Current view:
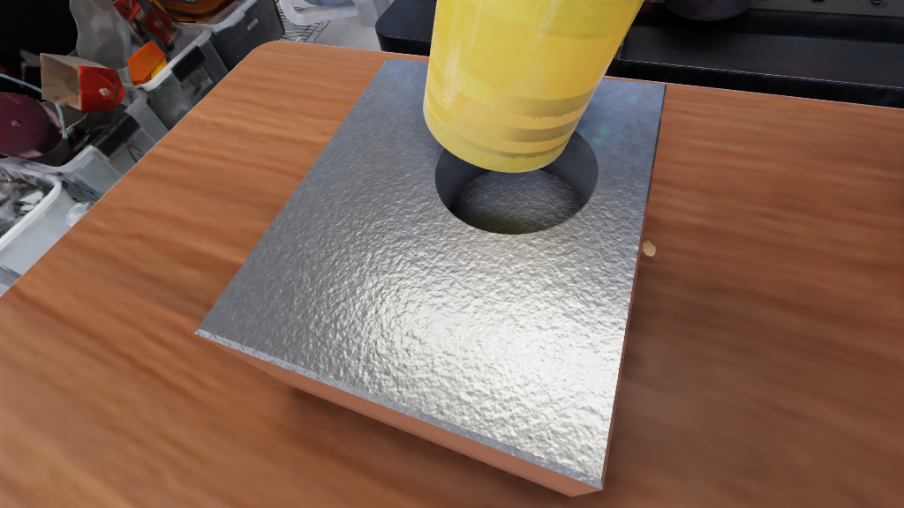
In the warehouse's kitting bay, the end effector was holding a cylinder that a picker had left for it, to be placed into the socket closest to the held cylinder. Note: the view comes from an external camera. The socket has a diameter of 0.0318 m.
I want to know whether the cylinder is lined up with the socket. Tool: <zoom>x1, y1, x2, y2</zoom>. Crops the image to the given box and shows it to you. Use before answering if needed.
<zoom>330, 0, 700, 370</zoom>
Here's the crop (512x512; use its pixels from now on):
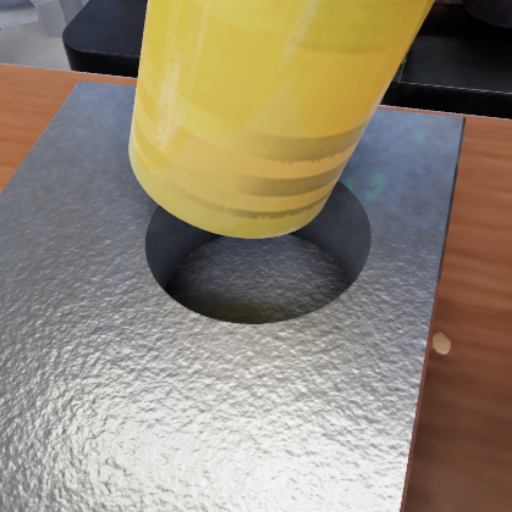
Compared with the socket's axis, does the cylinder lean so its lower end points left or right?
left
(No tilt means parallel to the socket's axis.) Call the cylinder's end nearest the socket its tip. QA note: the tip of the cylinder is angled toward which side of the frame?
Left
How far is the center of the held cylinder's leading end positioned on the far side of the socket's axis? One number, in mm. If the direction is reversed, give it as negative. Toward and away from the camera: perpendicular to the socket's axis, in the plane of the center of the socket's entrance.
8.6
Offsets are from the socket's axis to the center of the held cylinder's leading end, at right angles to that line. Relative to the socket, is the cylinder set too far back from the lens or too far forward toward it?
Too far back from the lens, 8.6 mm.
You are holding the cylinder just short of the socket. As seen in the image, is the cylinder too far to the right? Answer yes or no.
No
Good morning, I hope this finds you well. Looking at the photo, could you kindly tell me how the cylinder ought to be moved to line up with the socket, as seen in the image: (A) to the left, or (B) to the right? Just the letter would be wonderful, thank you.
B
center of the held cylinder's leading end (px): [229, 165]
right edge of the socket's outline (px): [370, 225]
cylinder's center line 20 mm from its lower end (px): [274, 25]
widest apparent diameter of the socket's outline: 226 px
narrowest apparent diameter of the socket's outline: 165 px
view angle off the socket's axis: 43.8°
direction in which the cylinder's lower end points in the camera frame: [-0.17, 0.52, 0.83]
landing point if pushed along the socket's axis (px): [230, 193]
